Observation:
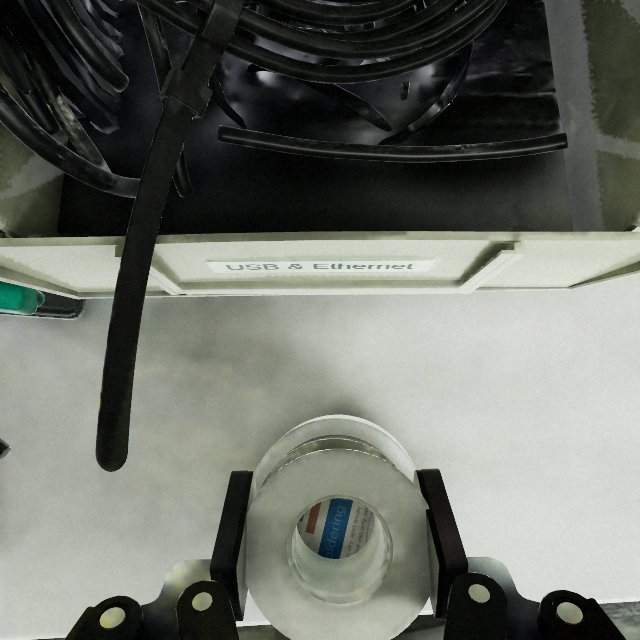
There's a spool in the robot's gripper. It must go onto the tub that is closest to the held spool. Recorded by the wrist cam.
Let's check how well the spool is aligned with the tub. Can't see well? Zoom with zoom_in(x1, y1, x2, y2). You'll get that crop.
zoom_in(130, 270, 500, 640)
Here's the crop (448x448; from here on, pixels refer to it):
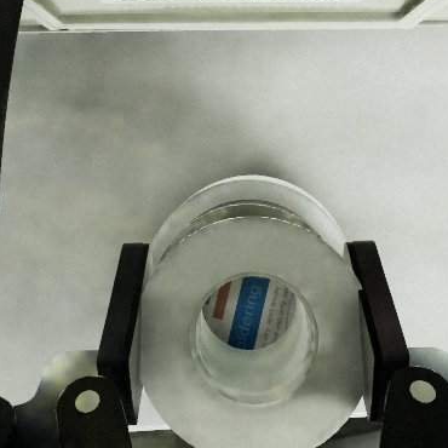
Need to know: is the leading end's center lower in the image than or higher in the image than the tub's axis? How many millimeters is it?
0 mm
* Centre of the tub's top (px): (249, 295)
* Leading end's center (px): (248, 300)
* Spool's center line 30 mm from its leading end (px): (251, 326)
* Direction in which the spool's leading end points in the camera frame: [0.01, 0.17, 0.98]
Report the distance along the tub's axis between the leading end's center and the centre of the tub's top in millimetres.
Can't tell exactly from nearly end-on: about 0 to 18 mm. A look from the side would settle it.
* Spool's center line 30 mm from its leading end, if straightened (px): (250, 329)
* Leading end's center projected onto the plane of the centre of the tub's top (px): (248, 294)
